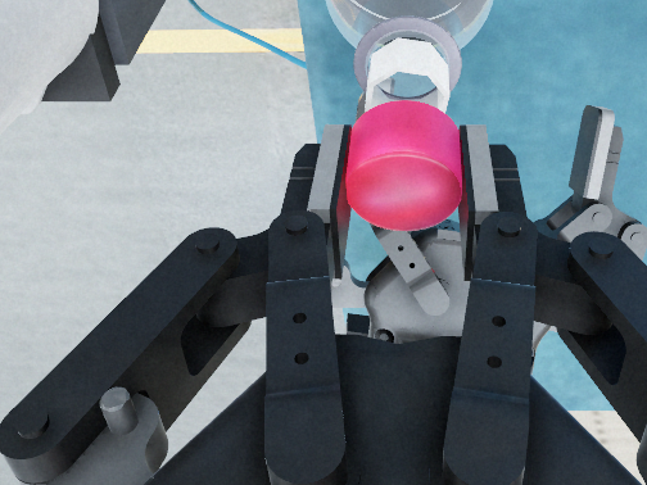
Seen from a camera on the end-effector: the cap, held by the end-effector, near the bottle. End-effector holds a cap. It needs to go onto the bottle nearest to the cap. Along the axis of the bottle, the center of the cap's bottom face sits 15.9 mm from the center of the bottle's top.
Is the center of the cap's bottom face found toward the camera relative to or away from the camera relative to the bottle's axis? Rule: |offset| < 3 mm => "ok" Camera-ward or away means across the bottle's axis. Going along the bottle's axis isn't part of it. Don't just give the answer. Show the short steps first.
Leading end at (405, 143), bottle at (406, 103)
Gap along the axis ≈ 15.9 mm
Pushed straight on, it lands at (406, 109)
Its miss has a component of 6.5 px away from the camera
Scale that way ≈ 2.91 px/mm
Offset = 6.5 / 2.91 = 2.2 mm
Answer: ok
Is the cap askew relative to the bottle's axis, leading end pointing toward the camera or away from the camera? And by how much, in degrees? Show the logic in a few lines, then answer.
Leading end at (405, 143)
10 mm back along its center line: (404, 169)
If it were straight, that would be at (404, 167)
The difference has a component of 2.5 px away from the camera
At about 2.99 px/mm, that's 2.5 / 2.99 = 0.8 mm
Its rear end leans asin(0.8 / 10) = 5° that way, so its leading end points toward the camera
Answer: Toward, 5 degrees
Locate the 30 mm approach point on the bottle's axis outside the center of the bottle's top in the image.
(405, 170)
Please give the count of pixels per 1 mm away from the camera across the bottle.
2.9
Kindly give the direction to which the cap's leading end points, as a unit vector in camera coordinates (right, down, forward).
[0.06, -0.70, 0.71]
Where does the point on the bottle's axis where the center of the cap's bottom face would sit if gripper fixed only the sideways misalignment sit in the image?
(405, 137)
